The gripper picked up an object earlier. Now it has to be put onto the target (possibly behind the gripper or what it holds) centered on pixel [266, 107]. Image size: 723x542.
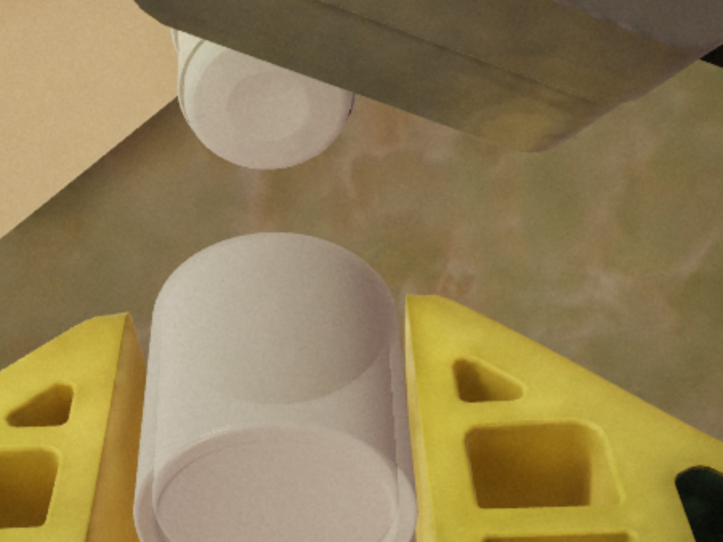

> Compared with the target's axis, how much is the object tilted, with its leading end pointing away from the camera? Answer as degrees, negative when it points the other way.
-1
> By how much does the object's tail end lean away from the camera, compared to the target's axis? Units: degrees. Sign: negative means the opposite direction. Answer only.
1
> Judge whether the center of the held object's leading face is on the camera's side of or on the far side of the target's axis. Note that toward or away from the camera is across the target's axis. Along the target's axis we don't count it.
far side
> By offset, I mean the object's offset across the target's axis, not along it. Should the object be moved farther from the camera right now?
No
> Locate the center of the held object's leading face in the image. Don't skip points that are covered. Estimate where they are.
[274, 324]
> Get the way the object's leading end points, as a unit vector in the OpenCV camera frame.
[0.01, -0.69, 0.72]
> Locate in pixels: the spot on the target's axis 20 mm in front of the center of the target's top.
[264, 208]
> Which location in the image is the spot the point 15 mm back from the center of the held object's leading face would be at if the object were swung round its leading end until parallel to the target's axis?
[274, 430]
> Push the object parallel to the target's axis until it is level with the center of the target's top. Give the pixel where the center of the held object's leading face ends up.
[276, 118]
